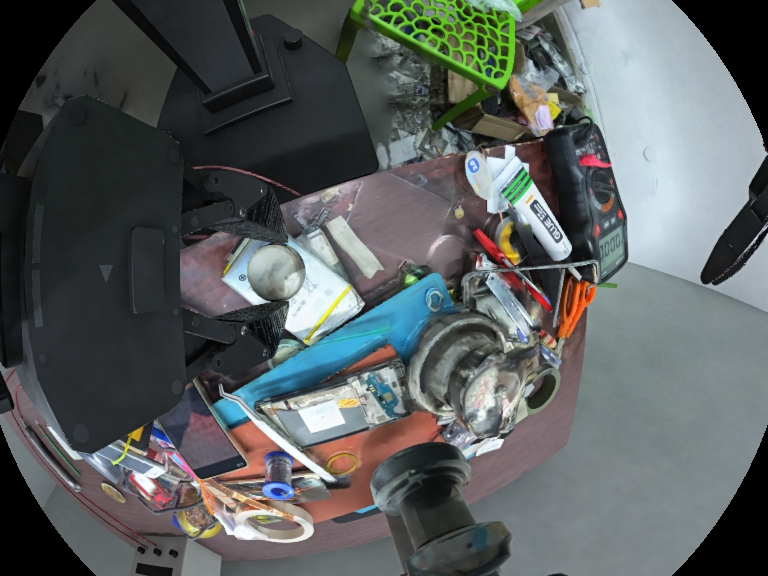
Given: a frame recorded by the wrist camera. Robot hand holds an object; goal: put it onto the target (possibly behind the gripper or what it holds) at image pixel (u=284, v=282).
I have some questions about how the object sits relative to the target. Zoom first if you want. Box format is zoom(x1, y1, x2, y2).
zoom(140, 130, 390, 380)
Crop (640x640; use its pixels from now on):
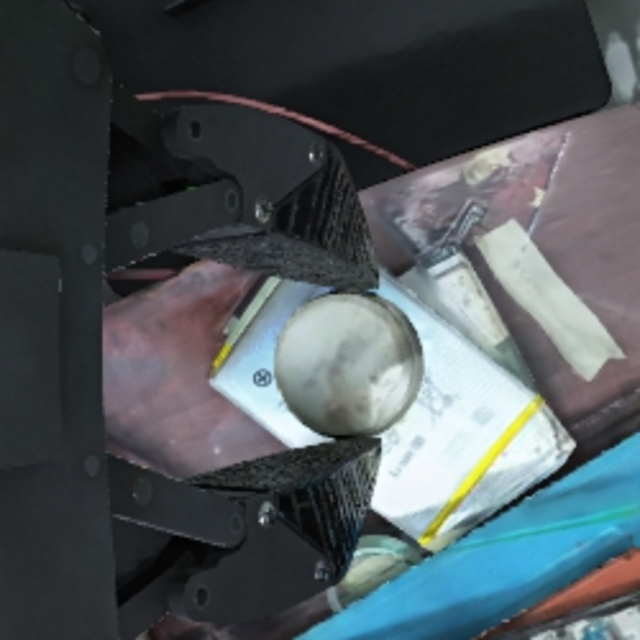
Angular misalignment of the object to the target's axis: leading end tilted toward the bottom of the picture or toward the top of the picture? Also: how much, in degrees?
down, 13°
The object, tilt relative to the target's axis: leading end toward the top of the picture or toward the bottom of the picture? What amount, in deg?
down, 13°
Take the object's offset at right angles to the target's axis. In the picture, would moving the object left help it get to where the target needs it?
No
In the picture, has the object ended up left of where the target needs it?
Yes
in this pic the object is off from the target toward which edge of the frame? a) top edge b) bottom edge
a
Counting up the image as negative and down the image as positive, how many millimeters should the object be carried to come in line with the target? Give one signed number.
+14.7 mm
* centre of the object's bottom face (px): (352, 364)
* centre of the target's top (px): (370, 391)
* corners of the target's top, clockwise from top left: (325, 219), (542, 400), (418, 543), (205, 382)
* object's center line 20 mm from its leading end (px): (343, 364)
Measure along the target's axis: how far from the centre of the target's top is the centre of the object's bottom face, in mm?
Can't tell exactly at this size: roughly 3 to 28 mm. A closer look would help.
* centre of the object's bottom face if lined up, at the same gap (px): (362, 413)
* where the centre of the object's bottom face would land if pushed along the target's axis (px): (362, 347)
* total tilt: 13°
